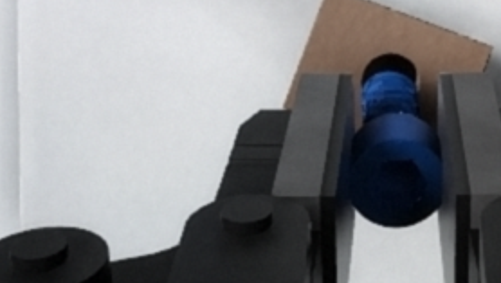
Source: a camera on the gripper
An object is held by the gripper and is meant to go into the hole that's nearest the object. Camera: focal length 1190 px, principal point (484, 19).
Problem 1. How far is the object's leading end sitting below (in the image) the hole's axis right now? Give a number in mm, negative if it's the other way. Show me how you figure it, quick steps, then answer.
Leading end at (389, 95), hole at (390, 82)
Gap along the axis ≈ 3.8 mm
Pushed straight in, it lands at (389, 93)
Its miss has a component of 10.9 px down in the image
Scale that way ≈ 6.61 px/mm
Offset = 10.9 / 6.61 = 1.6 mm
Answer: 1.6

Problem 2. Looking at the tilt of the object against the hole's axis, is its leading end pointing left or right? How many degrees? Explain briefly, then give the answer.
Leading end at (389, 95)
20 mm back along its center line: (395, 155)
If it were straight, that would be at (390, 106)
The difference has a component of 4.6 px right
At about 7.6 px/mm, that's 4.6 / 7.6 = 0.6 mm
Its back end leans asin(0.6 / 20) = 2° that way, so its leading end points left
Answer: left, 2°

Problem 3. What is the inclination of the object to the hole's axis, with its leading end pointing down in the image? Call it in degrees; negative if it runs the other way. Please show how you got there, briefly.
Leading end at (389, 95)
20 mm back along its center line: (395, 155)
If it were straight, that would be at (390, 106)
The difference has a component of 49.9 px down in the image
At about 7.57 px/mm, that's 49.9 / 7.57 = 6.6 mm
Its back end leans asin(6.6 / 20) = 19° that way, so its leading end points up in the image
Answer: -19

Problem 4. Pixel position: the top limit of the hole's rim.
(390, 53)

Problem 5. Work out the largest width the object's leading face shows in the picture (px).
56 px

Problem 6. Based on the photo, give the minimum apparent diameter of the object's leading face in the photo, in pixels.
51 px

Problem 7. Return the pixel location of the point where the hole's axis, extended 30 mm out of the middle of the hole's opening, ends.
(392, 97)
